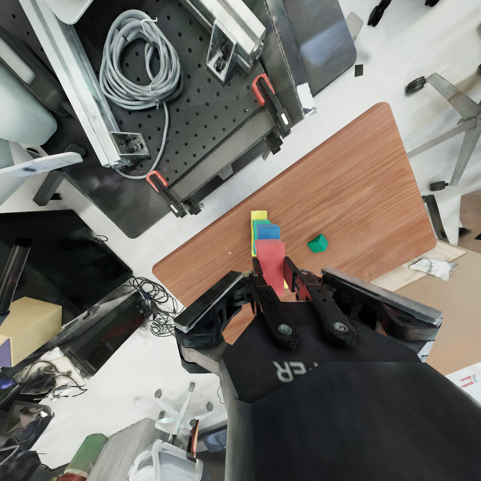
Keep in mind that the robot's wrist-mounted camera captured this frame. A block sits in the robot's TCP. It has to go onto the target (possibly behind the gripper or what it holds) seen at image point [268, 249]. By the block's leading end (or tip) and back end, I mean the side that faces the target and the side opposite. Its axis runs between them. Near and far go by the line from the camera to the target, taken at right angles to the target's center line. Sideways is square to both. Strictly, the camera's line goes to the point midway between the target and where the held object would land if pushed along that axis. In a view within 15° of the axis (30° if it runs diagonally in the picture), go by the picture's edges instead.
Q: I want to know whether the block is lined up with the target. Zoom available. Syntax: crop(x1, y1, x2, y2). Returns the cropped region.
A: crop(200, 200, 310, 310)
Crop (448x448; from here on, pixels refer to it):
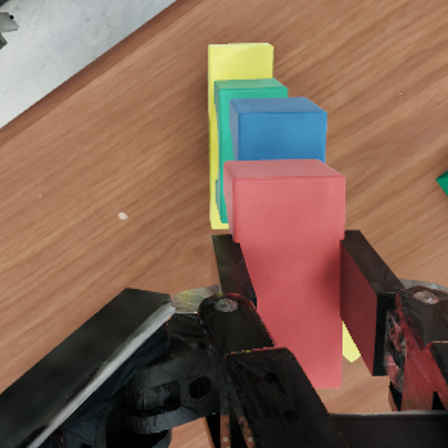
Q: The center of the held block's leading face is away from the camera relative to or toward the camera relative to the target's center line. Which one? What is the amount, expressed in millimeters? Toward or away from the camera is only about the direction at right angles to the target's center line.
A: Away, 8.6 mm
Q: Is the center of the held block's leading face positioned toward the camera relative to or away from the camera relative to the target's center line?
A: Away
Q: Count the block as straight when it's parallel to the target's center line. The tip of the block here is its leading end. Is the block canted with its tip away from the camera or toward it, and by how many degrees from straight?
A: Tip away from the camera, 6.2°
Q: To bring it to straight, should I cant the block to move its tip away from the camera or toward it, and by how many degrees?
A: Tip toward the camera, 6.2°
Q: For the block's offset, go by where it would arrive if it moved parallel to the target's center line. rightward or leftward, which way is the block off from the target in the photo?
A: leftward
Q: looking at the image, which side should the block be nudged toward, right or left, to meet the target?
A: right
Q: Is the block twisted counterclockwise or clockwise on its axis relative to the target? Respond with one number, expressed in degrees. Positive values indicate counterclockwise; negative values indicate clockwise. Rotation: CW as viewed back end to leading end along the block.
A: 0.3
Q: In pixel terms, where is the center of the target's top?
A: [281, 201]
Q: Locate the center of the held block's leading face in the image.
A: [270, 253]
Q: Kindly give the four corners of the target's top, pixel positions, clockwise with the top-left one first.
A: [238, 113], [329, 110], [320, 282], [236, 285]
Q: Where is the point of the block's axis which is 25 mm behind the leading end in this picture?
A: [286, 281]
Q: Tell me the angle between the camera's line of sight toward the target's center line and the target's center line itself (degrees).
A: 22.4°
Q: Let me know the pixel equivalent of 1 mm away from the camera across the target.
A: 2.8
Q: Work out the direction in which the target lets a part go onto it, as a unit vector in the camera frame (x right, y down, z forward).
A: [0.00, -0.28, 0.96]
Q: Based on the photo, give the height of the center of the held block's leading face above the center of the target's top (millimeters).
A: 14.3 mm
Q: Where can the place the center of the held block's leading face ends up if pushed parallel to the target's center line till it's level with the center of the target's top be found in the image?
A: [263, 235]
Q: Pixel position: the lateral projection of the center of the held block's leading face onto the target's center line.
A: [289, 217]
